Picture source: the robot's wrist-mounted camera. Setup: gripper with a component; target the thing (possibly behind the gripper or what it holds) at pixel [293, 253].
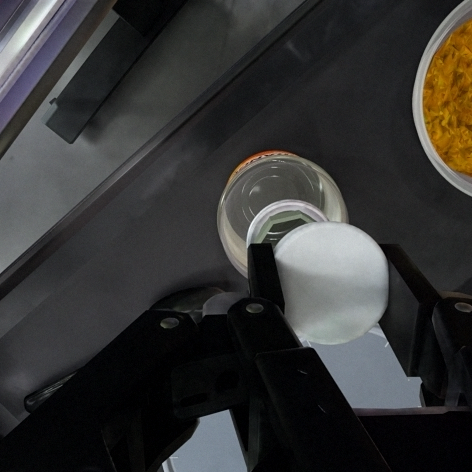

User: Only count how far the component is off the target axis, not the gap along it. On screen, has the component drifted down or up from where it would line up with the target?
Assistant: Up
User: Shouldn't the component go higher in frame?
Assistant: No
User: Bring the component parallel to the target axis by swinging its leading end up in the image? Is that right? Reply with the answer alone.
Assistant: Yes
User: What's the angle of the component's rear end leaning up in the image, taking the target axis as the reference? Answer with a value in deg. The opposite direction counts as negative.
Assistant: 12
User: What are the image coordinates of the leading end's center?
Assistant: (322, 279)
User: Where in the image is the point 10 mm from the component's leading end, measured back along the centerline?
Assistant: (328, 281)
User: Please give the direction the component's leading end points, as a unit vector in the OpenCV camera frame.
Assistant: [-0.01, 0.02, 1.00]
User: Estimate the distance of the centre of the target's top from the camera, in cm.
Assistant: 20.3 cm
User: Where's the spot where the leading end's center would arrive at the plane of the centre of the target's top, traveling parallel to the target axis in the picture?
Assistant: (308, 251)
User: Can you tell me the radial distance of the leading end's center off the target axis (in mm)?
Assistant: 5.3 mm
